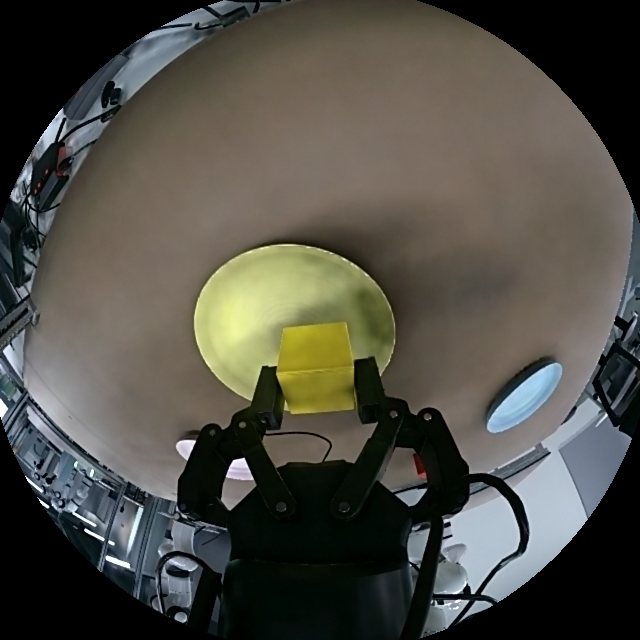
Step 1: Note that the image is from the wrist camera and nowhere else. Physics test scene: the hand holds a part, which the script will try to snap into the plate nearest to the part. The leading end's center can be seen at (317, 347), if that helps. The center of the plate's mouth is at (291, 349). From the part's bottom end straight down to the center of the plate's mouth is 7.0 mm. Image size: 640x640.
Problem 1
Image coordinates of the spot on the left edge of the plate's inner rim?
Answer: (197, 339)

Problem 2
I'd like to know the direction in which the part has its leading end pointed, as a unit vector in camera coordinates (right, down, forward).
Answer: [-0.02, -0.58, 0.82]

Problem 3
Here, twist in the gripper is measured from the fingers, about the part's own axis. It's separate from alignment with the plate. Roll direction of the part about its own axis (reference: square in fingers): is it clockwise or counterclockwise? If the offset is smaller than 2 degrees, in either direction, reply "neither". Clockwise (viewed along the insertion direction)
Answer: neither

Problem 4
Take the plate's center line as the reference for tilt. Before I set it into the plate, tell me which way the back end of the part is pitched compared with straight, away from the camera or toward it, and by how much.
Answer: Away from the camera by 3°

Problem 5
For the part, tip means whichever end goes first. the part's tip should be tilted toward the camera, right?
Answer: no

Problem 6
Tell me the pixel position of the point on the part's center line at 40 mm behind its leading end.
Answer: (318, 384)

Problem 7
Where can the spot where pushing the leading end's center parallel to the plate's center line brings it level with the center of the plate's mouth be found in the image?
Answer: (317, 342)

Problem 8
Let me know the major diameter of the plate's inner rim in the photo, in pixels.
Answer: 198 px

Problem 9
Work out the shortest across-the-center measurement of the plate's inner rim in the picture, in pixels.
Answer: 161 px

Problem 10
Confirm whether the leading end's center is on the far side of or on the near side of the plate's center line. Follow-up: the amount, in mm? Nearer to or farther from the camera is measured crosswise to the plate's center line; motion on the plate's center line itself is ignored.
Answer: near side, 10.7 mm

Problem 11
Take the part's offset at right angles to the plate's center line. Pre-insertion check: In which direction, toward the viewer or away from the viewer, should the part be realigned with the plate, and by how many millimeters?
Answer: Away from the viewer, 10.7 mm

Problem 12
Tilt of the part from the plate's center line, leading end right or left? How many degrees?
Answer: left, 1 degree

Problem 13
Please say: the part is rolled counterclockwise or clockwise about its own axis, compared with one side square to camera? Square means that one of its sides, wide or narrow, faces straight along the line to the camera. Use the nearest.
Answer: counterclockwise
